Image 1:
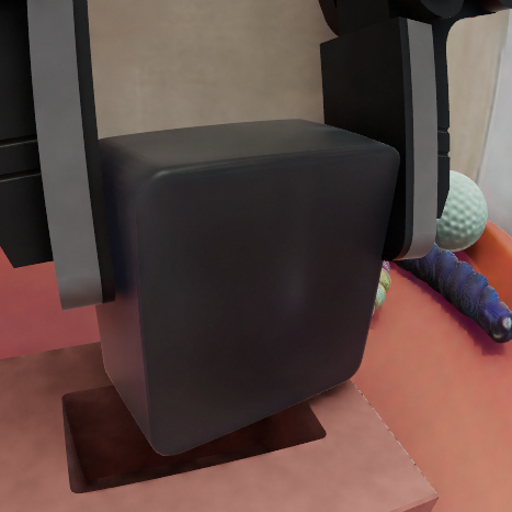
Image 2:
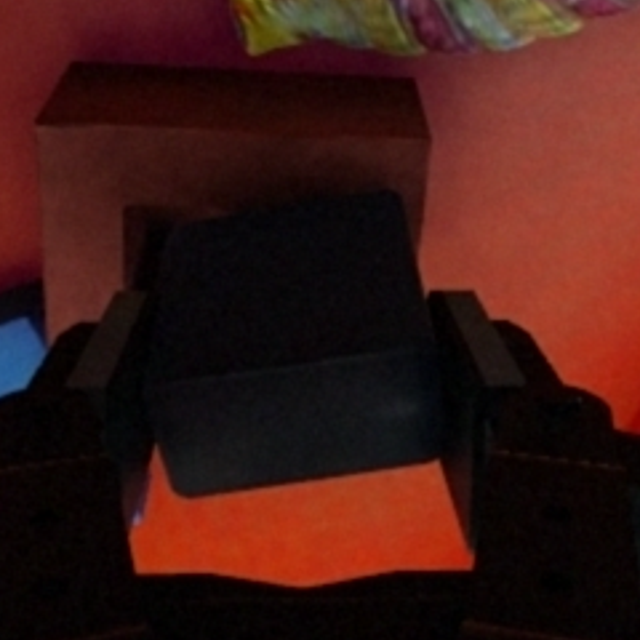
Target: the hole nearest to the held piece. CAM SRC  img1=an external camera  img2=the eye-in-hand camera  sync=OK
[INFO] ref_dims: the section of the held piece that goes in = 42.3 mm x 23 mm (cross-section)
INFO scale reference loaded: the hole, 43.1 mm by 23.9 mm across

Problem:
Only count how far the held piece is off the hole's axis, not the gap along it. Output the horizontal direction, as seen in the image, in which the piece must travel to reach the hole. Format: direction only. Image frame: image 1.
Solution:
left

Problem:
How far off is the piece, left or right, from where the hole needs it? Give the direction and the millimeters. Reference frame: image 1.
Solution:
8.3 mm right

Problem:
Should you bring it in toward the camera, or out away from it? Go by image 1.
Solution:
In toward the camera

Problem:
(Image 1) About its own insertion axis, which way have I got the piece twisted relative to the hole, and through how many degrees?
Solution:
Counterclockwise, through 13.5 degrees.

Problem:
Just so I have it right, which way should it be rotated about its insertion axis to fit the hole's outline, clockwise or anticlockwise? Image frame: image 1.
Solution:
Clockwise

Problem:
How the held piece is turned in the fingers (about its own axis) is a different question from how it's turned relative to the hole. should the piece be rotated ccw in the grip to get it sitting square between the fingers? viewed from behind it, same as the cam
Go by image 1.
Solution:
no
